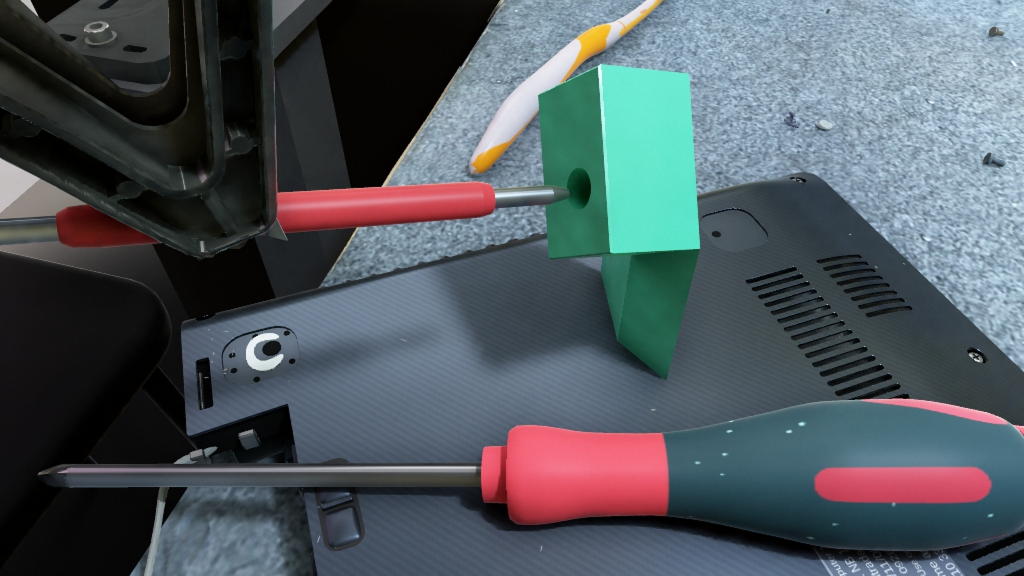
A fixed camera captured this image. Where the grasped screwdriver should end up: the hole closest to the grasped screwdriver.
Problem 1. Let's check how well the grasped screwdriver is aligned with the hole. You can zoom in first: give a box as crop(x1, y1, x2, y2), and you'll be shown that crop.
crop(390, 120, 630, 360)
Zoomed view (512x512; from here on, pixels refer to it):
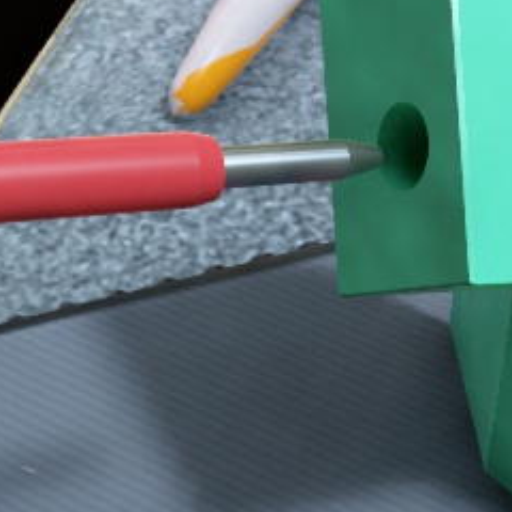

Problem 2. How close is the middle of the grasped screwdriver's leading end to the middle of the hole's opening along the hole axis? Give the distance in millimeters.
4.6 mm

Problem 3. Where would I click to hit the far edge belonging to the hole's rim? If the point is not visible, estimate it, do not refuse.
[377, 146]

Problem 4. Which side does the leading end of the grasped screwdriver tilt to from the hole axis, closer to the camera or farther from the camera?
Closer

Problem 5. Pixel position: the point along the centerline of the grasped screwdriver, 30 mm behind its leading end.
[62, 178]

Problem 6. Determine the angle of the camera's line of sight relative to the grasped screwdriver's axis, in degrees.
60 deg

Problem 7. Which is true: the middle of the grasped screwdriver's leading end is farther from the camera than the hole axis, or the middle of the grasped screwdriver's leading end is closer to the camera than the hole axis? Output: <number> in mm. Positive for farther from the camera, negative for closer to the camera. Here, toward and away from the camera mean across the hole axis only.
-2.8

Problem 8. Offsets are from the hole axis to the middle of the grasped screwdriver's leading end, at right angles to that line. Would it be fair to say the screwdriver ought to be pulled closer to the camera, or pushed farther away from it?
pushed

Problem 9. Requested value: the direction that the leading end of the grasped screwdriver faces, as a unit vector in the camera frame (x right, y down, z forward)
[0.90, -0.11, 0.42]

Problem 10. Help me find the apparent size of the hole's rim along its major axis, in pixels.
91 px

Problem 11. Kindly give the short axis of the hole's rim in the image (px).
52 px

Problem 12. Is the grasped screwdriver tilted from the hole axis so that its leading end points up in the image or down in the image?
Up

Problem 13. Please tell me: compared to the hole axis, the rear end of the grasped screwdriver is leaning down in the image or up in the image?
Down

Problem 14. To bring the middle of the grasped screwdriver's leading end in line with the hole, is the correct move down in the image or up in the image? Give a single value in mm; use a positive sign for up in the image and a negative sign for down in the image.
0.9

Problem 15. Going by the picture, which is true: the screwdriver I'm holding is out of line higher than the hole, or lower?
lower

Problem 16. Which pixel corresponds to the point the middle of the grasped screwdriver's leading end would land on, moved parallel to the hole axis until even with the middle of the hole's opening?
[420, 156]

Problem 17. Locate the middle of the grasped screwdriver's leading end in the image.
[378, 157]
